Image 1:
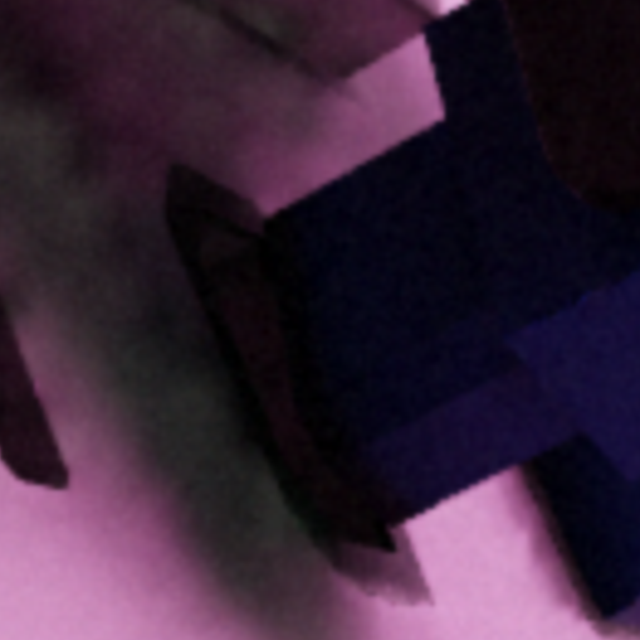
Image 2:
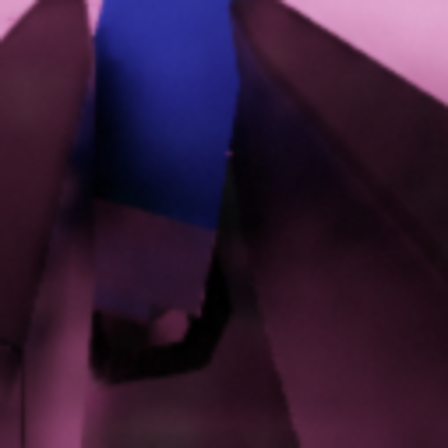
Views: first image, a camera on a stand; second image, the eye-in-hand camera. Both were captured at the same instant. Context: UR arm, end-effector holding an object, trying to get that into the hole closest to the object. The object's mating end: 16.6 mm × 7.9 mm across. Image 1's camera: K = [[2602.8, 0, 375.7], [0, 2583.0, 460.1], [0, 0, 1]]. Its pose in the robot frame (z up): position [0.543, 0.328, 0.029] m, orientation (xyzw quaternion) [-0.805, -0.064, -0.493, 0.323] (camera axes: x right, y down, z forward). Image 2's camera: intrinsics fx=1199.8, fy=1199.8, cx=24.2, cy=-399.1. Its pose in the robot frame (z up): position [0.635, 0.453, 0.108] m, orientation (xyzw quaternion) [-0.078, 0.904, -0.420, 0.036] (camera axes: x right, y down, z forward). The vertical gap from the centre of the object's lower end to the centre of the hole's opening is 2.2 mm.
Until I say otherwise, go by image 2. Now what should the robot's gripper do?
Twist the object 27 degrees counterclockwise, as seen from its rear end. Then push it straight in.
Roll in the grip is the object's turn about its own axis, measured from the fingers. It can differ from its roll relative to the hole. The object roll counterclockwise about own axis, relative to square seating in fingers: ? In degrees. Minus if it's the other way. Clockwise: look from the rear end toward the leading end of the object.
-16
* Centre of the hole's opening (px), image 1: (288, 377)
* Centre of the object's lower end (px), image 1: (322, 357)
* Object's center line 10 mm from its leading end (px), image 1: (504, 259)
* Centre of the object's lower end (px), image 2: (145, 224)
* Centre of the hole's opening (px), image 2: (137, 238)
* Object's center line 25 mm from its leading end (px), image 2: (160, 86)
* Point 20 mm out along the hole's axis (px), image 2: (151, 136)
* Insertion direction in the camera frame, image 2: [0.00, 0.76, 0.65]
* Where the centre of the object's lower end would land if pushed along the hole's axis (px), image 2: (143, 234)
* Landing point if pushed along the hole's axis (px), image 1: (283, 379)
